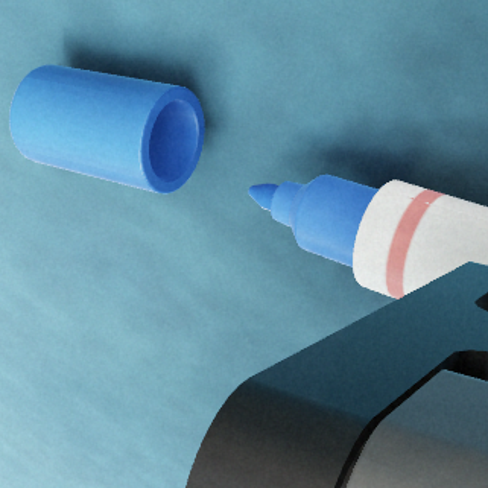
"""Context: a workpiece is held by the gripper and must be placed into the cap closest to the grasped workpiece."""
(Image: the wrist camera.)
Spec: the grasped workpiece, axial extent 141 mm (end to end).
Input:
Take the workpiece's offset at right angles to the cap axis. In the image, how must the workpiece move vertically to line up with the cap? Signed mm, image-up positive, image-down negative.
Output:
+5 mm
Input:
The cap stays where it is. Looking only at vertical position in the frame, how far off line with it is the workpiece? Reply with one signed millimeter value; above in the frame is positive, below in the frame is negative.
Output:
-5 mm
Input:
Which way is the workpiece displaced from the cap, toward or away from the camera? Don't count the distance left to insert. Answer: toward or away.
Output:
away
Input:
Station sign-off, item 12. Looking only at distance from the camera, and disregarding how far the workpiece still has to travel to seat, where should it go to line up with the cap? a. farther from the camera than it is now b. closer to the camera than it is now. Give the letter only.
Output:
b
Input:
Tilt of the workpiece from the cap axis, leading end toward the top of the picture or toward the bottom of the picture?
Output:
up
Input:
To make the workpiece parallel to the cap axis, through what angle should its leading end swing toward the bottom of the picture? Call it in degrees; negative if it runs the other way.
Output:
5
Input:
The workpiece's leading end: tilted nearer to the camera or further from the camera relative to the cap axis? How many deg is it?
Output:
further, 1°
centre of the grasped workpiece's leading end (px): (250, 190)
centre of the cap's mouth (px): (174, 141)
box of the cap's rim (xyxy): [149, 101, 197, 180]
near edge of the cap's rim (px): (151, 135)
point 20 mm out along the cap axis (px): (272, 161)
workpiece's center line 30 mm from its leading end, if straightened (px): (409, 226)
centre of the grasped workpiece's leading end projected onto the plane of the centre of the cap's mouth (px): (189, 175)
